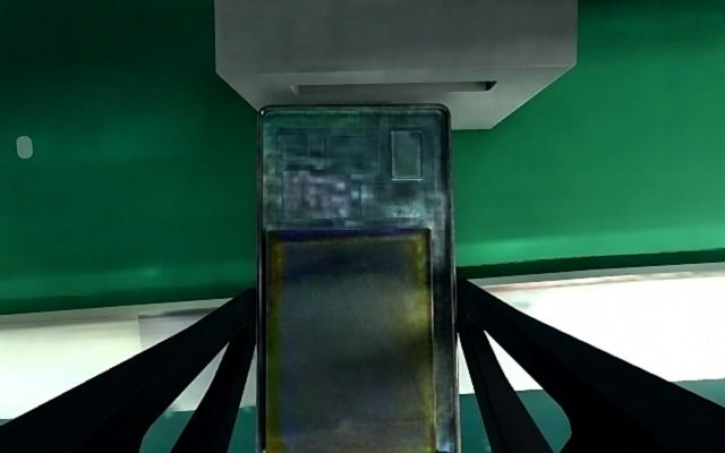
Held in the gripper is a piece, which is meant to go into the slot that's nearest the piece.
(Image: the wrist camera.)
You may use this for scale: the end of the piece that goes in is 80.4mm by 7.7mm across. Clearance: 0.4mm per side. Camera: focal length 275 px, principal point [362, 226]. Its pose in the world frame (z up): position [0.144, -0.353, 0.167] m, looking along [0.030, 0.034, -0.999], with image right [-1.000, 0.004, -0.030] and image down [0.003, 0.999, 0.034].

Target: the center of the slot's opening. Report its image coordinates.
[391, 88]
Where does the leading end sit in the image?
[354, 107]
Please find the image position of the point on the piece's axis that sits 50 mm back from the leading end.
[355, 224]
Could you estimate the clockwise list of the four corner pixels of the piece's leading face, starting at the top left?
[261, 103], [447, 102], [441, 110], [267, 112]
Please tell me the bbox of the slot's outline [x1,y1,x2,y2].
[289, 80, 498, 95]
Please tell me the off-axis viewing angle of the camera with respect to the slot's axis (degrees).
65 degrees
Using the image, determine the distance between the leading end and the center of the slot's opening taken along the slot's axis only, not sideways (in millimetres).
5.4 mm
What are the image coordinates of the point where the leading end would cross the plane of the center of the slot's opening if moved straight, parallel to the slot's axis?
[354, 94]
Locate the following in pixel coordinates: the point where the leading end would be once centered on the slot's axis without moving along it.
[391, 101]
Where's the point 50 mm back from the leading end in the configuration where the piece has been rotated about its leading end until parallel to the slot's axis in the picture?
[355, 224]
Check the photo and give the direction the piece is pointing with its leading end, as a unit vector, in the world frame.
[0.01, -1.00, -0.08]
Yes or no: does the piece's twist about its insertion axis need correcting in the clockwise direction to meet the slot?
No
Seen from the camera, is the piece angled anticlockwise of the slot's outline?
No
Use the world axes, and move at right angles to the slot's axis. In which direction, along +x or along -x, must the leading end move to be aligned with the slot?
-x
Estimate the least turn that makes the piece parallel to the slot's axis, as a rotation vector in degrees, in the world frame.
[-5, 0, -1]
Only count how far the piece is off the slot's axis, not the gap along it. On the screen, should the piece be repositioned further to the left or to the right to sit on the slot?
It should be repositioned further to the right.
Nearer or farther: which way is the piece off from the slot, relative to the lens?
Farther
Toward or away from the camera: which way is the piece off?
Away from the camera
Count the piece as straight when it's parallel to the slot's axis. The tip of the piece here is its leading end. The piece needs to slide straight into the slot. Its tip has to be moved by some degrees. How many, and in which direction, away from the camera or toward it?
5 degrees, toward the camera.
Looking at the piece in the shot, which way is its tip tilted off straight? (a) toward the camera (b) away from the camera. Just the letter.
b
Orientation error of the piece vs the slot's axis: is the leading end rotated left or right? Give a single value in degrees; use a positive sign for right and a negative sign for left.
-1
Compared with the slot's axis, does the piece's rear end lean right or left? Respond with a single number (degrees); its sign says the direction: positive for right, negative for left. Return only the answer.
1
